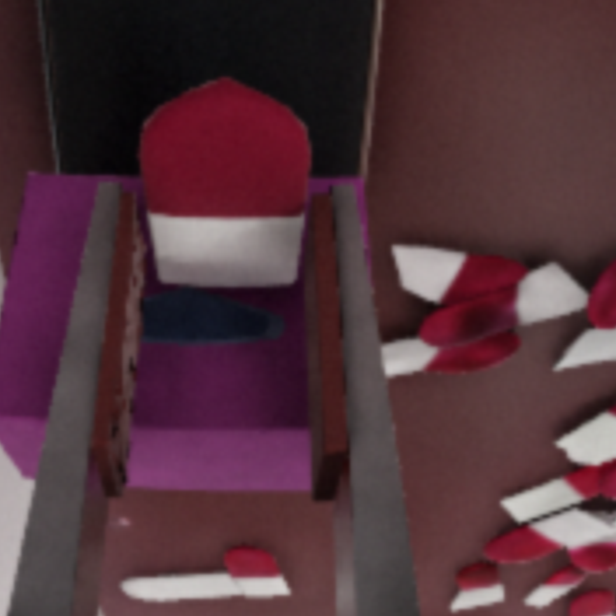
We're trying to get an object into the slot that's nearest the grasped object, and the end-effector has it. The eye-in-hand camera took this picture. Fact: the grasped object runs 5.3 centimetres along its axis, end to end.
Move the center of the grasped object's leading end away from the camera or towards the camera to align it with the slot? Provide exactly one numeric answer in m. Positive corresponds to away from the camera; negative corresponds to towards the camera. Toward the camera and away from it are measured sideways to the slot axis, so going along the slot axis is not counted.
-0.0058
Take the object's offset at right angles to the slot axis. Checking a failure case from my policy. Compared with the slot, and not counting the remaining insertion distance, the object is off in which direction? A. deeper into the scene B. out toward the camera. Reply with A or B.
A
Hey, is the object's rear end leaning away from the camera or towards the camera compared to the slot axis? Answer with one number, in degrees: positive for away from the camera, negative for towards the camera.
-1
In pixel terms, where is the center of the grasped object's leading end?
(227, 275)
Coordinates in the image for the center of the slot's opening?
(186, 315)
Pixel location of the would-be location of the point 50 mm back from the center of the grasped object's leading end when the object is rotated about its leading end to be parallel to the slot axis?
(219, 96)
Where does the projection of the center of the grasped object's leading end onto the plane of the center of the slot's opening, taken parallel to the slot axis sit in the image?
(227, 283)
